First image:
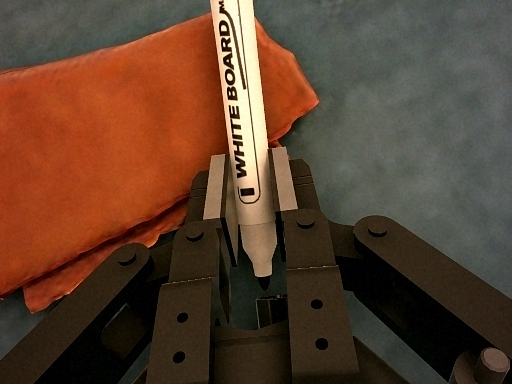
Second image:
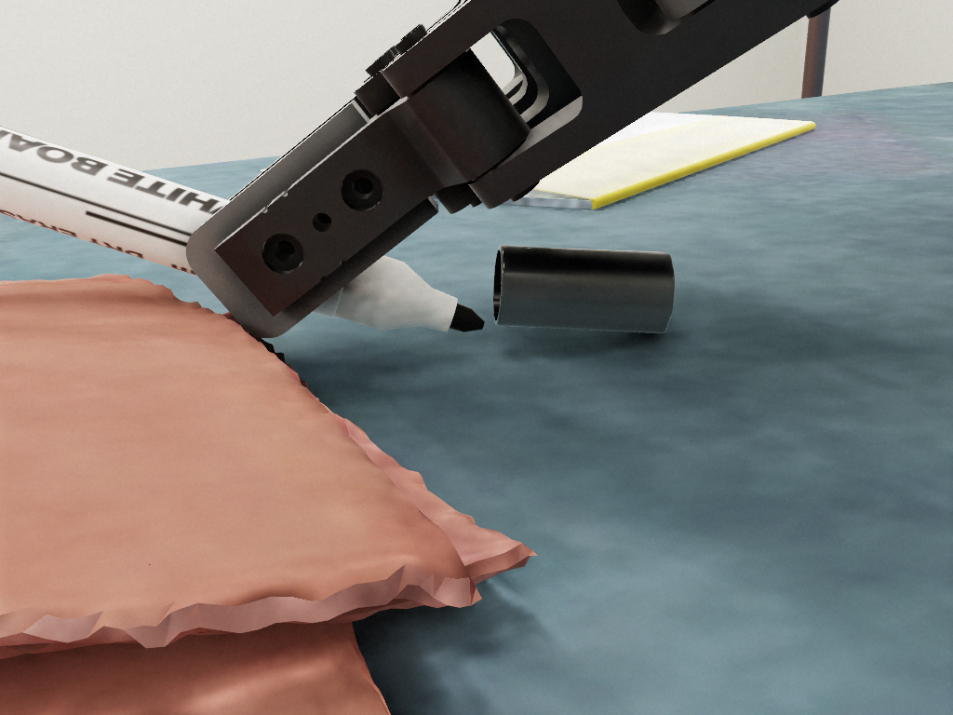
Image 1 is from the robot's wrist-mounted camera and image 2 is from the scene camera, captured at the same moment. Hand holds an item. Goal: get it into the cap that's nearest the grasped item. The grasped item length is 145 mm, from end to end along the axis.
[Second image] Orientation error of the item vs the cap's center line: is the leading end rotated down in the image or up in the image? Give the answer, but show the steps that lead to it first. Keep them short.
Leading end at (483, 325)
50 mm back along its center line: (213, 238)
If it were straight, that would be at (202, 313)
The difference has a component of 75.7 px up in the image
At about 5.69 px/mm, that's 75.7 / 5.69 = 13.3 mm
Its rear end leans asin(13.3 / 50) = 15° that way, so its leading end points down in the image
Answer: down
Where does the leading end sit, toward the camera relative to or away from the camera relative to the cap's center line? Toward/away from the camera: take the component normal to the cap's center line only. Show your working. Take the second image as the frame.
The second image: leading end at (483, 325), cap at (497, 285)
The first image: leading end at (265, 289), cap at (275, 296)
Let g be the gap along the axis, d the offset away from the second image's camera, and s the offset downward in the second image
s ≈ 7.4 mm
In the second image it looks 2.3 mm out along the axis: 0.99 g + 0.1 d = 2.3
In the first image it looks -3.7 mm across the axis (right is positive): 0.98 d - 0.21 s = -3.7
Solving: g = 2.5 mm, d = -2.2 mm
Answer: toward
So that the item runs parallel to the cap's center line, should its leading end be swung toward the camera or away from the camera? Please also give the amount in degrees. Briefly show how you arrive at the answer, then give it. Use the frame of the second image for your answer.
If it were straight, the item would be seen about 85° from end-on
It's seen about 82° from end-on
Its rear end leans 85 - 82 = 3° toward the camera, so its leading end points away from the camera
Answer: toward, 3°
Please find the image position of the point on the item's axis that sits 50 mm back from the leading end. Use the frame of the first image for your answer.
(249, 156)
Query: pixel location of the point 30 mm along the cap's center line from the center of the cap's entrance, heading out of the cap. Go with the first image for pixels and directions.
(265, 214)
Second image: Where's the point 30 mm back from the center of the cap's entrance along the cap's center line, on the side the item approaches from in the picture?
(332, 278)
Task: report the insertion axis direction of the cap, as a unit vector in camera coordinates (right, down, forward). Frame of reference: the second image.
[1.00, 0.04, 0.08]
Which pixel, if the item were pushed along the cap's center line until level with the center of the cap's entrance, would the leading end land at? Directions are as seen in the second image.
(496, 325)
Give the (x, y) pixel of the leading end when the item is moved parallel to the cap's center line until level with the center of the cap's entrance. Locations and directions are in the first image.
(266, 296)
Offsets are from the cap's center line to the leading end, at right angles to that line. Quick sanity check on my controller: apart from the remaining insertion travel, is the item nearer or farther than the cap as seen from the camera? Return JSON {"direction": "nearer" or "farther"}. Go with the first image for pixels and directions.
{"direction": "farther"}
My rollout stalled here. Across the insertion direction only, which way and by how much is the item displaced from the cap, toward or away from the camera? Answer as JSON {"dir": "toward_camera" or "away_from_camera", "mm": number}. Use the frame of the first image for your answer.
{"dir": "away_from_camera", "mm": 6.8}
